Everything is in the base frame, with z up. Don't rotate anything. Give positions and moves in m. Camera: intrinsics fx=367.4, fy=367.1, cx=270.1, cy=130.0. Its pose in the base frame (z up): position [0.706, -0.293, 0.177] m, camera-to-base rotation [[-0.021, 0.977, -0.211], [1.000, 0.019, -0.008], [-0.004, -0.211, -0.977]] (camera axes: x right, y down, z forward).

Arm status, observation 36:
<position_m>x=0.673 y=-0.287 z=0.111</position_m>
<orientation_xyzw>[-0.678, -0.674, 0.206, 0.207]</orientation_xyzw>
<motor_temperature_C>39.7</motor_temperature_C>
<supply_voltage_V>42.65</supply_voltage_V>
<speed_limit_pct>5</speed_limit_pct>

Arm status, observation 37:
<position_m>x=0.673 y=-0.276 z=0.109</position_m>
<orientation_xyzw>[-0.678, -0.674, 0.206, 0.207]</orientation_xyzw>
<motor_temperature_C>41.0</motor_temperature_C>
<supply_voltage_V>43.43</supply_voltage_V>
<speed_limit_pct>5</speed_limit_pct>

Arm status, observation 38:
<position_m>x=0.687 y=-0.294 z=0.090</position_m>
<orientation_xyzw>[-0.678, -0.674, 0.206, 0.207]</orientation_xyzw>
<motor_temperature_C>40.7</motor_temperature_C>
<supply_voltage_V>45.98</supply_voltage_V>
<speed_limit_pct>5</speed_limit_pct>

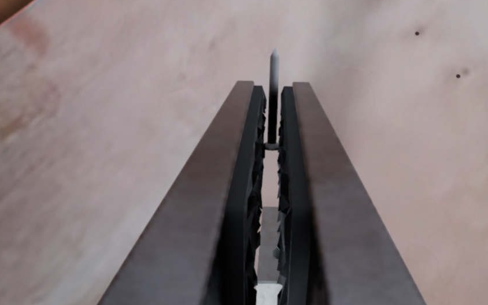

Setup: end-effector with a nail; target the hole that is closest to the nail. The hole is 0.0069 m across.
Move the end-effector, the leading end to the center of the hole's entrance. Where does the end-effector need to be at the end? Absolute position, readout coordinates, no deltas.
x=0.713 y=-0.290 z=0.071
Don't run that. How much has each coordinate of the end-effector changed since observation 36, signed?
x=0.014 y=-0.007 z=-0.021
